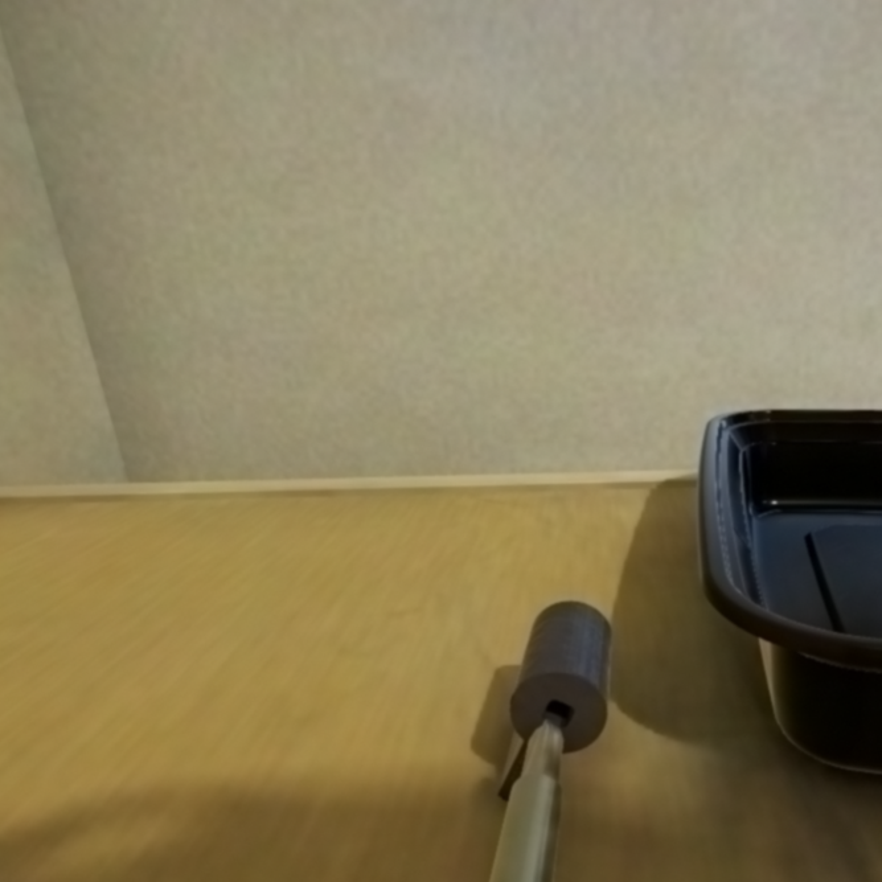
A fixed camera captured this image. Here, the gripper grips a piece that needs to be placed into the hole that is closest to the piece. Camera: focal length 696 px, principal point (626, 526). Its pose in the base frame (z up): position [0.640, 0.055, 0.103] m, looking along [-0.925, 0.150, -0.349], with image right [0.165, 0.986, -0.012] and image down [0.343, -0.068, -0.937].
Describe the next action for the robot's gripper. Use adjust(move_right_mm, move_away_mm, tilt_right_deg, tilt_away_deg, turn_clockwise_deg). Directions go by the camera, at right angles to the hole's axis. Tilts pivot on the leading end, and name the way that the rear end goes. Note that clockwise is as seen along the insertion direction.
adjust(1.4, 8.5, -1, 9, -14)

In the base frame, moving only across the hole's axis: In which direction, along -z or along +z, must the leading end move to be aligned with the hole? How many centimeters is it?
0.86 cm -z

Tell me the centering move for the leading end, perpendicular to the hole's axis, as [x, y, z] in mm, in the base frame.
[-0.1, -0.3, -8.6]

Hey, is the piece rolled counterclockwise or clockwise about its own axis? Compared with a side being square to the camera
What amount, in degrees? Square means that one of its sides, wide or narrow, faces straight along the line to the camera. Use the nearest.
33° clockwise
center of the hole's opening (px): (558, 714)
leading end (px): (549, 723)
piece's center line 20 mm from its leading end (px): (538, 788)
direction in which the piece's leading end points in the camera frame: [-0.02, -0.21, 0.98]

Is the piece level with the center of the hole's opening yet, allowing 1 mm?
no
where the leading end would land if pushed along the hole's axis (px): (557, 677)
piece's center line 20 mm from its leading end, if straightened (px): (533, 804)
